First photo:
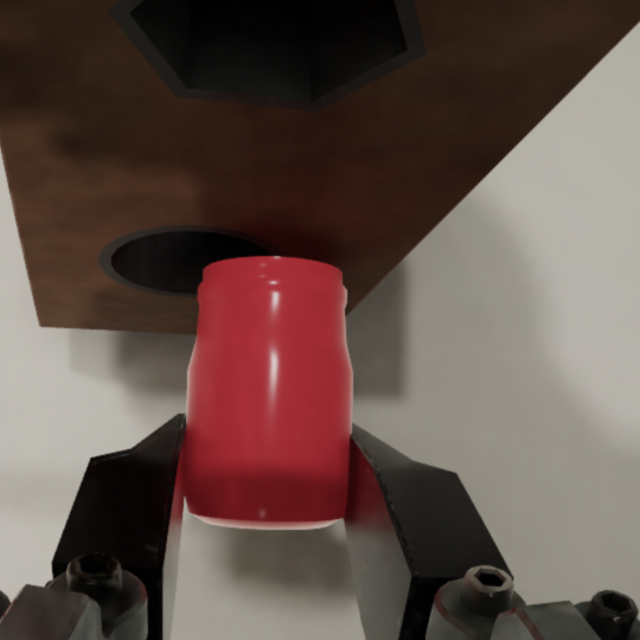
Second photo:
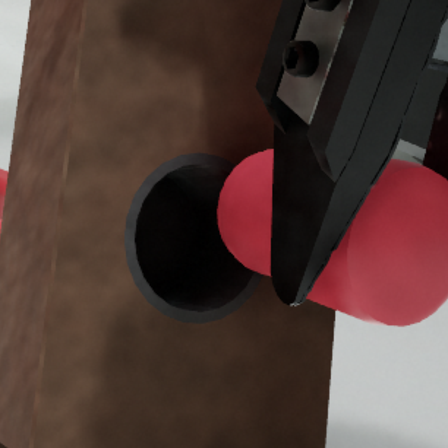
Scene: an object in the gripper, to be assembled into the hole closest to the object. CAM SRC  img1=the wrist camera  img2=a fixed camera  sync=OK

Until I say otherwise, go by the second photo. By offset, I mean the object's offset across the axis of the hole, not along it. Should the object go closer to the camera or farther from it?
Closer
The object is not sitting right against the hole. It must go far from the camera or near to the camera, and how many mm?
Near to the camera, by 13.5 mm.
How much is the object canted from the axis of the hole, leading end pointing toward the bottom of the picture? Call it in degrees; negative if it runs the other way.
-9
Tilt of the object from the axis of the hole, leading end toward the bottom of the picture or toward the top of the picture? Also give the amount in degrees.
9° up
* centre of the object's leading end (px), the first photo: (272, 273)
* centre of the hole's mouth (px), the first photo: (192, 265)
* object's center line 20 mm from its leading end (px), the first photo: (270, 390)
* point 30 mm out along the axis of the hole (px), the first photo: (188, 432)
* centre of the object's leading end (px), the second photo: (267, 208)
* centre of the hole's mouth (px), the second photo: (201, 237)
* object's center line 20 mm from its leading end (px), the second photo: (330, 225)
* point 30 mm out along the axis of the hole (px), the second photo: (293, 241)
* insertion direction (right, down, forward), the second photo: [-0.50, 0.08, 0.86]
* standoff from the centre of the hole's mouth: 3.3 mm
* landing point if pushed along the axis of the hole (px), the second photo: (258, 209)
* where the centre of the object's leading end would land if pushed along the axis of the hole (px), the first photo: (272, 255)
